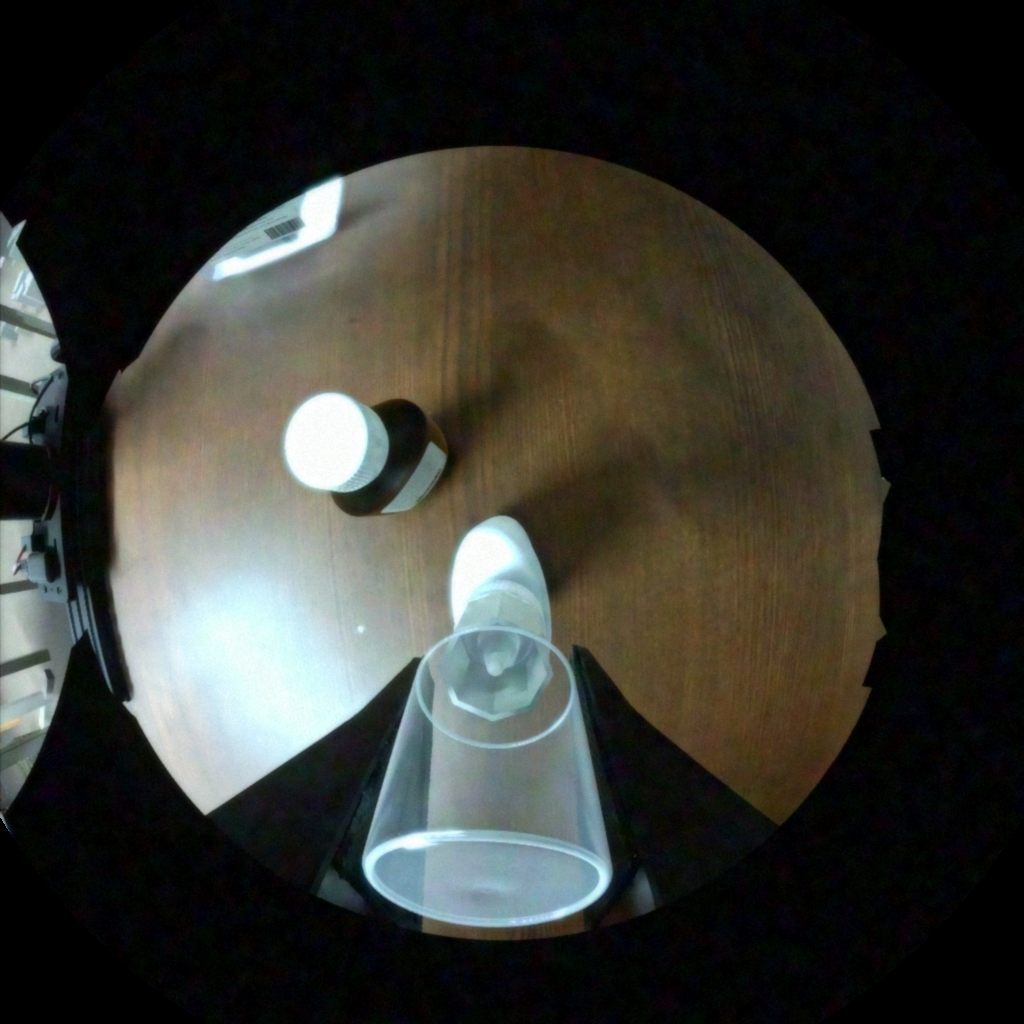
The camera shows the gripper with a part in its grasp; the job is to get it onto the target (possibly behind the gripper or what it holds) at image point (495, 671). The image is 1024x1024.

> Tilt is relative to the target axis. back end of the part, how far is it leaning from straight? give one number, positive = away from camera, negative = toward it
+13°
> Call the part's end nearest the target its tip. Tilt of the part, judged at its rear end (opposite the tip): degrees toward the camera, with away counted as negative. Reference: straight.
-13°
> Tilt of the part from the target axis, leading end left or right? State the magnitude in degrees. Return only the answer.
Left, 2°
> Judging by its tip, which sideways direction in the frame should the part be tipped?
Right
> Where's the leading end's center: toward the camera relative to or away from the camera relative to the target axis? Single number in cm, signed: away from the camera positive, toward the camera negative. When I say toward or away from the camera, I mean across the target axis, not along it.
0.0
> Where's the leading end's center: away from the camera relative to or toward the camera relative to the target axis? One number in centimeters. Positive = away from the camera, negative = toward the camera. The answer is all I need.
0.0
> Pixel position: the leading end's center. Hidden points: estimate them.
(495, 692)
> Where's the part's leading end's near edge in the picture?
(503, 625)
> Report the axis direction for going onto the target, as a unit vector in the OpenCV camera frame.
[0.01, -0.02, 1.00]
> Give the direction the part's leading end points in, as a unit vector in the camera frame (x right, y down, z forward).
[-0.01, -0.24, 0.97]
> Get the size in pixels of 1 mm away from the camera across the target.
4.1
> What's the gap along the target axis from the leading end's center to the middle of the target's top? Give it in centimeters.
1.2 cm
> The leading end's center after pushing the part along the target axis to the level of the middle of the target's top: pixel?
(497, 669)
